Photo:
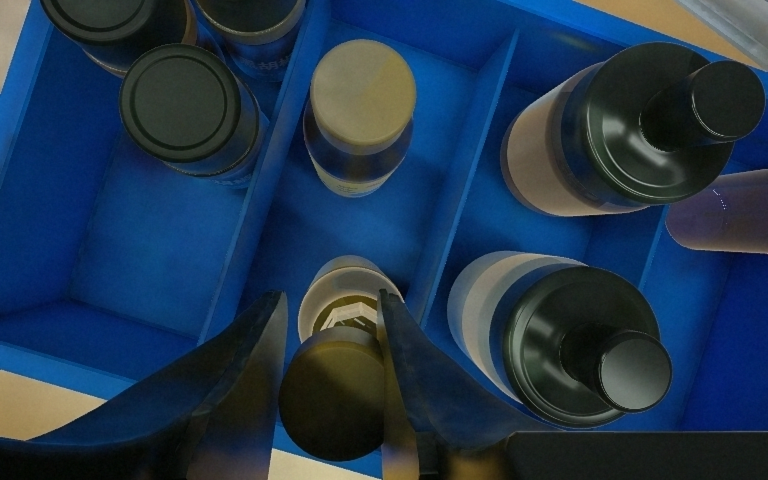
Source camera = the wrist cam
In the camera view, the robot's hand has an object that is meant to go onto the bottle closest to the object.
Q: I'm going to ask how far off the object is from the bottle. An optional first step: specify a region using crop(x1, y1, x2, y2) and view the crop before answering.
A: crop(230, 270, 440, 480)
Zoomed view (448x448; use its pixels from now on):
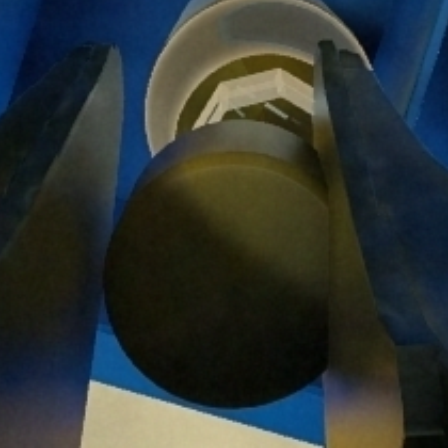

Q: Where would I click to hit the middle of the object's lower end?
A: (238, 232)

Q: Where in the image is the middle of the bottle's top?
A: (270, 171)

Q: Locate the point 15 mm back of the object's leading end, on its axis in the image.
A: (235, 272)

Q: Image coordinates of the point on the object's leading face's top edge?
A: (237, 118)

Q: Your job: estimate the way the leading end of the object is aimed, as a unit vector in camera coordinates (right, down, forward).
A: [-0.05, -0.03, 1.00]

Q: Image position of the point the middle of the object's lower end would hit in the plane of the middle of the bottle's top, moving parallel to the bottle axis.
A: (238, 225)

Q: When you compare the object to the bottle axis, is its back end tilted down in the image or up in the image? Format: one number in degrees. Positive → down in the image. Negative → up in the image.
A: 0.7

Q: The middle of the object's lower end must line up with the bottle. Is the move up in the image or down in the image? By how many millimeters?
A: Up, 6.5 mm

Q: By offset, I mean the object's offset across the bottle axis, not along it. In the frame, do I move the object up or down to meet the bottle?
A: up

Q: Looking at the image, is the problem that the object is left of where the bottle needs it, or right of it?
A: It's left of it.

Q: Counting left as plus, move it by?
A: -3.9 mm

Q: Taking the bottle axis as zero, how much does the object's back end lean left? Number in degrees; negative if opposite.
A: 1.2

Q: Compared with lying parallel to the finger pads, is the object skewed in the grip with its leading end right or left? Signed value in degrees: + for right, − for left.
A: -1.7
